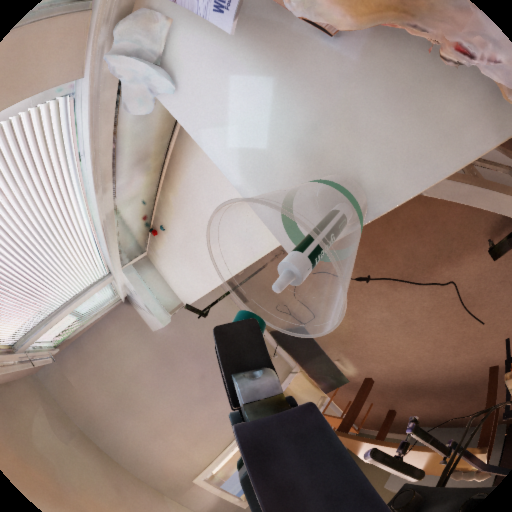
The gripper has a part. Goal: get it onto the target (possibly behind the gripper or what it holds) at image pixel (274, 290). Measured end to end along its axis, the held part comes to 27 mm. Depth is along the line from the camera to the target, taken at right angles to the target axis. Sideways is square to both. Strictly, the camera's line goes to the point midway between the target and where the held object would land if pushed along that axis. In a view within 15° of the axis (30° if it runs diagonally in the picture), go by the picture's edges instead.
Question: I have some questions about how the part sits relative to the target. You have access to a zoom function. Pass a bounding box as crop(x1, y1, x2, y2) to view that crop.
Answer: crop(210, 250, 310, 350)
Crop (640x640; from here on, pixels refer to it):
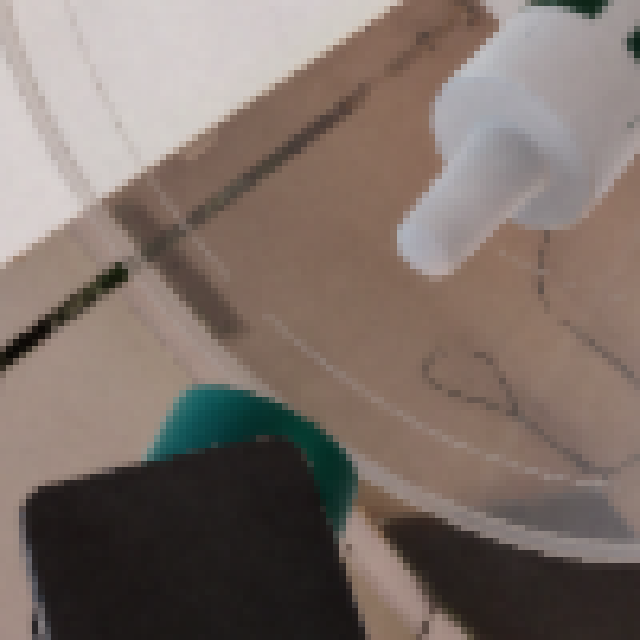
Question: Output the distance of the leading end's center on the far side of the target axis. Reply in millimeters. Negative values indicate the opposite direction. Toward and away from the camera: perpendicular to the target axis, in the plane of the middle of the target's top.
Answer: 7
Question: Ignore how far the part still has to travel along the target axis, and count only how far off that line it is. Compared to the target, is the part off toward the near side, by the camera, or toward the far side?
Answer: Toward the far side, 7 mm.
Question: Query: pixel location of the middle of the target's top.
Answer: (414, 261)
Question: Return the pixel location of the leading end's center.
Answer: (268, 442)
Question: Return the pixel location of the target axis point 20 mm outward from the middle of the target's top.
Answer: (270, 415)
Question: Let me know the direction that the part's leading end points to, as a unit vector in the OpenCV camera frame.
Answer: [0.35, -0.69, 0.63]
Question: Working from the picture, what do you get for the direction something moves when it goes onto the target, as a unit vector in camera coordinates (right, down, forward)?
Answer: [0.61, -0.53, 0.58]
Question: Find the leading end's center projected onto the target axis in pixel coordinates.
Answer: (279, 405)
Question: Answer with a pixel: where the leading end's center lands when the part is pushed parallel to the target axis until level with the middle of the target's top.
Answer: (398, 302)
